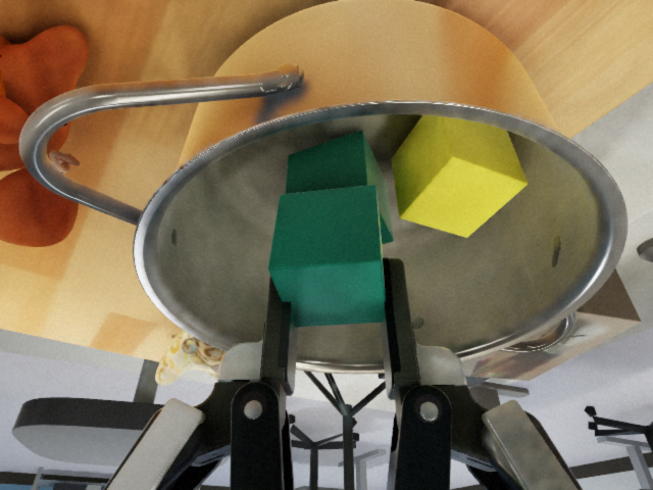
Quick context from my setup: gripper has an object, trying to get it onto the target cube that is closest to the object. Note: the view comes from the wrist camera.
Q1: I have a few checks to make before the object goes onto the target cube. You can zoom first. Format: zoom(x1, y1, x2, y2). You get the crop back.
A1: zoom(160, 60, 450, 350)
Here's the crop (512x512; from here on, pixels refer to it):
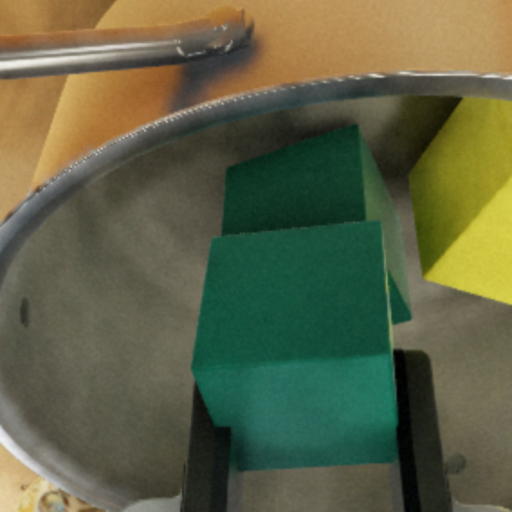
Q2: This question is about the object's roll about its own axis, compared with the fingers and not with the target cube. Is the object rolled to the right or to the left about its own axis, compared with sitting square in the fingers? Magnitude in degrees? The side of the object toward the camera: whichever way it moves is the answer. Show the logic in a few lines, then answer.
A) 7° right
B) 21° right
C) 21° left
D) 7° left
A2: Across its leading end, its midline runs from (229, 294) to (387, 280)
Square in the fingers, that would run from (227, 287) to (387, 287)
So it's rolled about 7° to the left
=> D
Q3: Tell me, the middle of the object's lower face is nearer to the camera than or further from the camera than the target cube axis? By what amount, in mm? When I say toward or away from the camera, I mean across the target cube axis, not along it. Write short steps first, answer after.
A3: Leading end at (307, 287), target cube at (319, 298)
Gap along the axis ≈ 3.3 mm
Pushed straight on, it lands at (306, 273)
Its miss has a component of 24.5 px nearer to the camera
Scale that way ≈ 3.37 px/mm
Offset = 24.5 / 3.37 = 7.3 mm
=> 7.3 mm nearer
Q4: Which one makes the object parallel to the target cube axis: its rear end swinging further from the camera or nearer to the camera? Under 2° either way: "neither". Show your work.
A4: If it were straight, the object would be seen about 50° from end-on
It's seen about 45° from end-on
Its rear end leans 50 - 45 = 5° nearer to the camera, so its leading end points further from the camera
=> further
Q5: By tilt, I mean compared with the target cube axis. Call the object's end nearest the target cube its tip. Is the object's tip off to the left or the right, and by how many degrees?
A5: The right, 2°
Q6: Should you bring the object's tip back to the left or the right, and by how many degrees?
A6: The left, 2°
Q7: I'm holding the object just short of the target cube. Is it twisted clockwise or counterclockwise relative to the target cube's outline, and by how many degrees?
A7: Clockwise, 14 degrees.
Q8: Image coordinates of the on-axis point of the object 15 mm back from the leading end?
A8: (305, 350)
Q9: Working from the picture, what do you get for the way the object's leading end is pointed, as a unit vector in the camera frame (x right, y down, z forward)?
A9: [0.03, -0.75, 0.67]
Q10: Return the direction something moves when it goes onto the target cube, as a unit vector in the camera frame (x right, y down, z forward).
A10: [0.00, -0.80, 0.60]
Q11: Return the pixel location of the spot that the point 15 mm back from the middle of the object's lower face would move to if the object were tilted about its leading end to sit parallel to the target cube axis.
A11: (308, 355)
